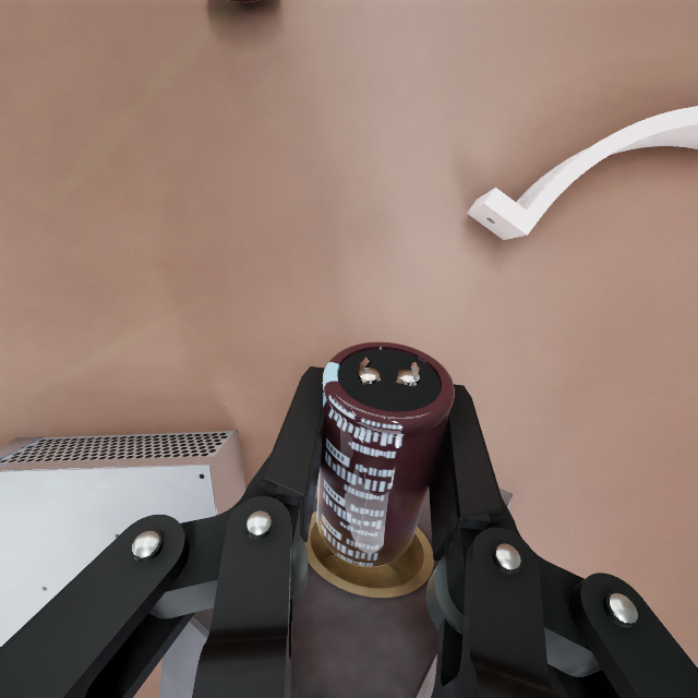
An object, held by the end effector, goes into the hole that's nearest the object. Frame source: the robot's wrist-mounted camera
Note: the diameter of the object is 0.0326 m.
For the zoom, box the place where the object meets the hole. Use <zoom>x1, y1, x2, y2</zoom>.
<zoom>180, 320, 540, 680</zoom>
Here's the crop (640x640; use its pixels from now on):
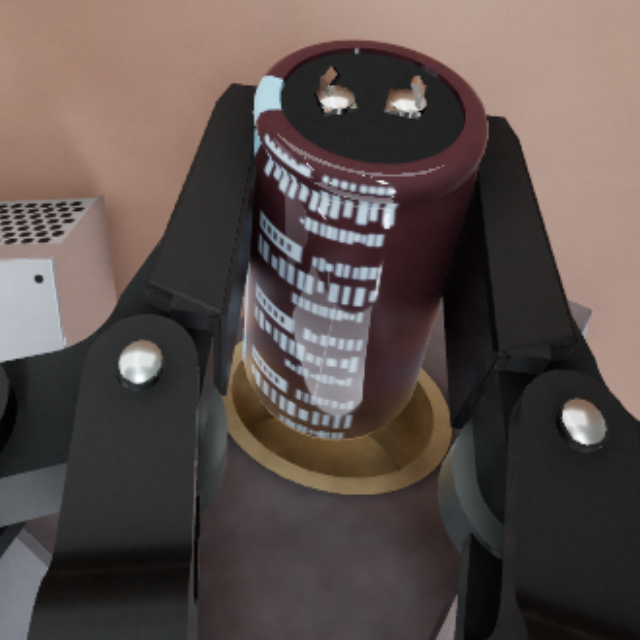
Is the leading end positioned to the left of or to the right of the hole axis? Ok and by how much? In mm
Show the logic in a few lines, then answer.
Leading end at (330, 355), hole at (332, 395)
Gap along the axis ≈ 8.4 mm
Pushed straight in, it lands at (323, 394)
Its miss has a component of 9.5 px to the left
Scale that way ≈ 5.32 px/mm
Offset = 9.5 / 5.32 = 1.8 mm
Answer: 1.8 mm left
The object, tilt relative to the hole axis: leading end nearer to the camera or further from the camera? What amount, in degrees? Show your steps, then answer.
If it were straight, the object would be seen about 55° from end-on
It's seen about 33° from end-on
Its tail end leans 55 - 33 = 22° nearer to the camera, so its leading end points further from the camera
Answer: 22° further
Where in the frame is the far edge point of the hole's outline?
(342, 336)
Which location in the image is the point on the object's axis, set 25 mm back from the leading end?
(344, 267)
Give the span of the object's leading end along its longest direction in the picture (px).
176
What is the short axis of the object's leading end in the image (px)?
157
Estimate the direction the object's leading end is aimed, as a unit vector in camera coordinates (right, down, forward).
[-0.07, 0.83, 0.56]
